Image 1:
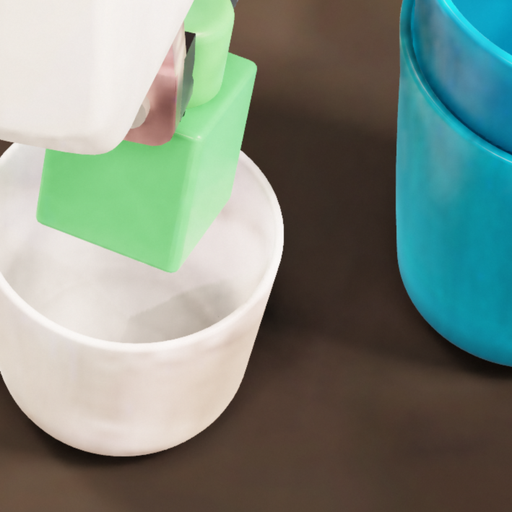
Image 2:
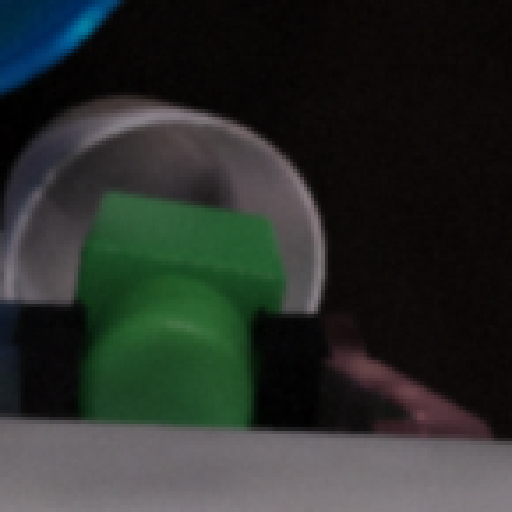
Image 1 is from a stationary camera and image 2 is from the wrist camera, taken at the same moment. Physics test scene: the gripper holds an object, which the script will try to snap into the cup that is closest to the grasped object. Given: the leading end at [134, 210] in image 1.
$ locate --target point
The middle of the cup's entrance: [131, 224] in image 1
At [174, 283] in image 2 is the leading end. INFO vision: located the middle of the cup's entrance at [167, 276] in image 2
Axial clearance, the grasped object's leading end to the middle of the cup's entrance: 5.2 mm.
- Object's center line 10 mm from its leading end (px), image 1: [140, 171]
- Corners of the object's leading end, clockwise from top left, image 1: [95, 145], [233, 197], [174, 278], [31, 223]
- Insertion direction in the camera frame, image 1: [-0.14, 0.58, 0.80]
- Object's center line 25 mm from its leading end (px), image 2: [170, 330]
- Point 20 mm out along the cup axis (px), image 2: [194, 313]
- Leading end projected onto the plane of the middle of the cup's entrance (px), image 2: [167, 275]
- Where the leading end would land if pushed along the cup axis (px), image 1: [133, 225]
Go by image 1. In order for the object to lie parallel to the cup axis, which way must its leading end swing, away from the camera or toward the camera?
Away
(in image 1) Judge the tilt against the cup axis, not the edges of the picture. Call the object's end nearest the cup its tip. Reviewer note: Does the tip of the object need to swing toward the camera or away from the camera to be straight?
The tip needs to swing 15° away from the camera.
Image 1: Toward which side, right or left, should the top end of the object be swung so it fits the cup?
left
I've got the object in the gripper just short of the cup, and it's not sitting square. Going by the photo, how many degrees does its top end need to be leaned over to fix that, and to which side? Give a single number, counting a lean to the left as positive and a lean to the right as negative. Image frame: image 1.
5°
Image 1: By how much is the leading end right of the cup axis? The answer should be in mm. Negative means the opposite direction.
0
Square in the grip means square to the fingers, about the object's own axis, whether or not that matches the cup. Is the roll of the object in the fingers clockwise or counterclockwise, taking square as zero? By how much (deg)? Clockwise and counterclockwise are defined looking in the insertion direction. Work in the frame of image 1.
7 deg clockwise
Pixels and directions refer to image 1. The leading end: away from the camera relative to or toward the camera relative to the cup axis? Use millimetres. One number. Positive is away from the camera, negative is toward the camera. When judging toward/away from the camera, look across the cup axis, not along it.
0
